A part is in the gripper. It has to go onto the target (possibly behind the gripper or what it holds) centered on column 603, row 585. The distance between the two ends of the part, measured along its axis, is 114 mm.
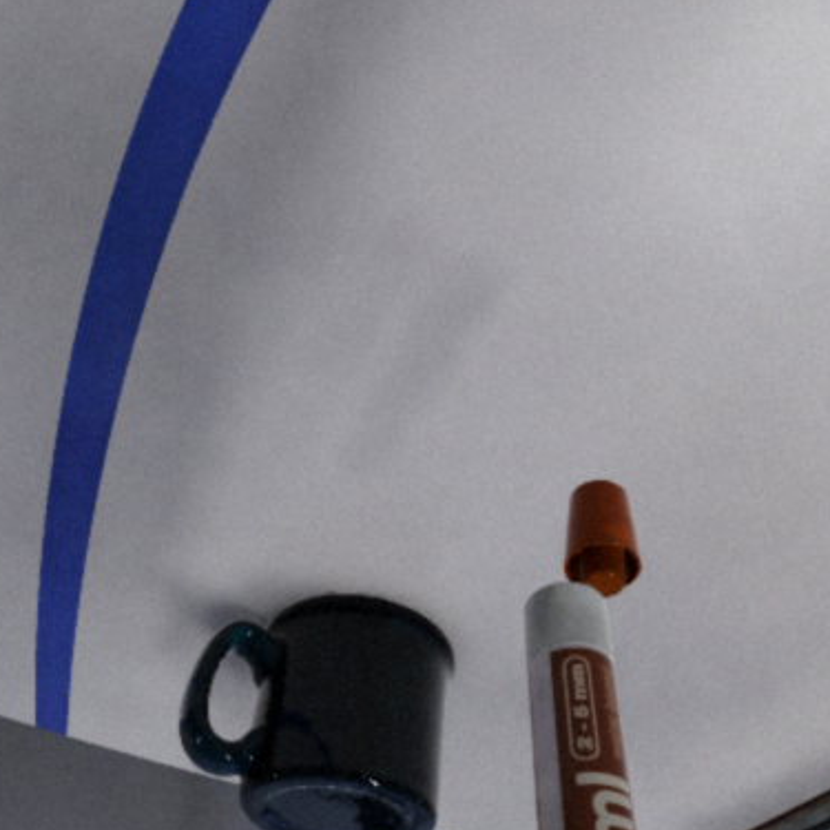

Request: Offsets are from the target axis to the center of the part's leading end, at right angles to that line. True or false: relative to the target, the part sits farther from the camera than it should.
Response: False
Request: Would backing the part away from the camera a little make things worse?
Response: No
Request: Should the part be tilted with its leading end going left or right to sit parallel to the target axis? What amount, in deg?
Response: Right, 3°
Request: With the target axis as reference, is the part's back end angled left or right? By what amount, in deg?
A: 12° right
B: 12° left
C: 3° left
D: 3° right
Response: D
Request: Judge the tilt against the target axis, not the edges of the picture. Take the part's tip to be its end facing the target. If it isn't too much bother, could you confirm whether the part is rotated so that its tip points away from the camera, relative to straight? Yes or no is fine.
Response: Yes
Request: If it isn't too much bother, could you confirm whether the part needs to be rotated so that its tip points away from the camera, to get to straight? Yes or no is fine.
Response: No
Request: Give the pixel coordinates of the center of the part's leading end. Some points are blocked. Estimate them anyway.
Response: [564, 609]
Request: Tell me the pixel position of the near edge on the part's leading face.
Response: [562, 581]
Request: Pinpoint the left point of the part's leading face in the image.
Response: [523, 613]
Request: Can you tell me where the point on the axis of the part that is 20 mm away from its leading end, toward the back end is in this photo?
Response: [572, 685]
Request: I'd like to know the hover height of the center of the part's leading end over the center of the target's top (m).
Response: 0.0130 m
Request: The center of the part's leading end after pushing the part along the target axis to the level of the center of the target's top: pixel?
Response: [564, 563]
